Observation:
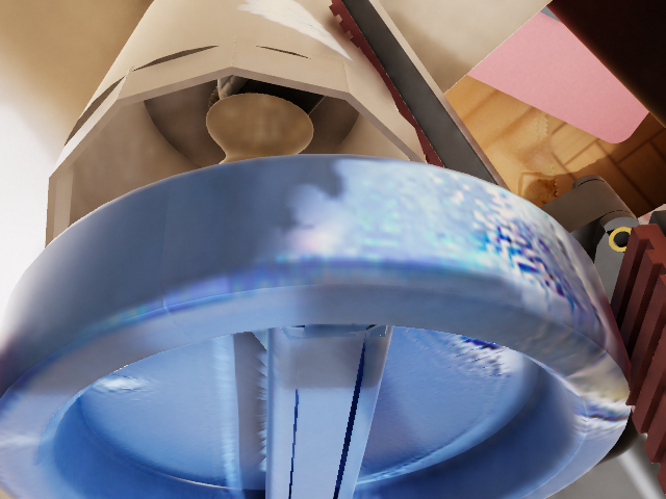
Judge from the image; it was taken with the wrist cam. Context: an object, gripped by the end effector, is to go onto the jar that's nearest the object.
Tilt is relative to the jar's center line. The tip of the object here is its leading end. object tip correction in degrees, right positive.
2
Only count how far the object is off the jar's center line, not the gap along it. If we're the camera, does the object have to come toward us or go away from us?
away from us
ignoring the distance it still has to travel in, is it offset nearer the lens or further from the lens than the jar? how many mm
nearer the lens, 6.4 mm
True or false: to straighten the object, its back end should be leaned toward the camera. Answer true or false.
true
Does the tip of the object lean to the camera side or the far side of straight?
It leans to the camera side, by 17°.
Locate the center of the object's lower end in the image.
(310, 356)
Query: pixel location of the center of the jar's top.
(247, 259)
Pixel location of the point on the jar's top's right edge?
(444, 259)
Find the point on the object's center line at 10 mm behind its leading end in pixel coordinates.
(314, 416)
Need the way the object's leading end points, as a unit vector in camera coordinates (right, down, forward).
[-0.08, -0.78, 0.62]
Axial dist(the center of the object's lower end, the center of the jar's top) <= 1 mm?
no
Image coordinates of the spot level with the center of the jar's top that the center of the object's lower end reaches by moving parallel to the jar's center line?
(303, 232)
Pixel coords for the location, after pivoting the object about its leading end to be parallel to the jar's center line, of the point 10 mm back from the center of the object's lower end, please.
(312, 404)
